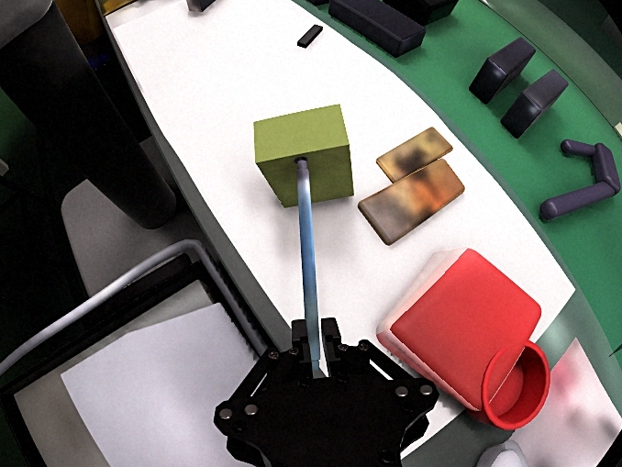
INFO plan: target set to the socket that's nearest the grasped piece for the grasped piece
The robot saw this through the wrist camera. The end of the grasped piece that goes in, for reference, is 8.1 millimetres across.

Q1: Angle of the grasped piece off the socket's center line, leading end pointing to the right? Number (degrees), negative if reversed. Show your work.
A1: Leading end at [302, 161]
50 mm back along its center line: [306, 235]
If it were straight, that would be at [311, 232]
The difference has a component of 5.0 px to the left
At about 1.64 px/mm, that's 5.0 / 1.64 = 3.0 mm
Its back end leans asin(3.0 / 50) = 3° that way, so its leading end points to the right
Answer: 3
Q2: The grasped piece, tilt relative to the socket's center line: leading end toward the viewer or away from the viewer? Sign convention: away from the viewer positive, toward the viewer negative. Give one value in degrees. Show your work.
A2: Leading end at [302, 161]
50 mm back along its center line: [306, 235]
If it were straight, that would be at [311, 232]
The difference has a component of 2.4 px away from the viewer
At about 0.52 px/mm, that's 2.4 / 0.52 = 4.6 mm
Its back end leans asin(4.6 / 50) = 5° that way, so its leading end points toward the viewer
Answer: -5
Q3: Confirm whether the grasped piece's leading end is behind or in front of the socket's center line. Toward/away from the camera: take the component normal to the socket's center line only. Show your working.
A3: Leading end at [302, 161], socket at [300, 160]
Gap along the axis ≈ 2.9 mm
Pushed straight in, it lands at [301, 158]
Its miss has a component of 2.1 px toward the viewer
Scale that way ≈ 0.78 px/mm
Offset = 2.1 / 0.78 = 2.7 mm
Answer: In front
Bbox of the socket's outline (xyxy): [294, 157, 307, 163]
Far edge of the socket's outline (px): [301, 163]
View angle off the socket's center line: 58°
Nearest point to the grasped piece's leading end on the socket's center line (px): [301, 164]
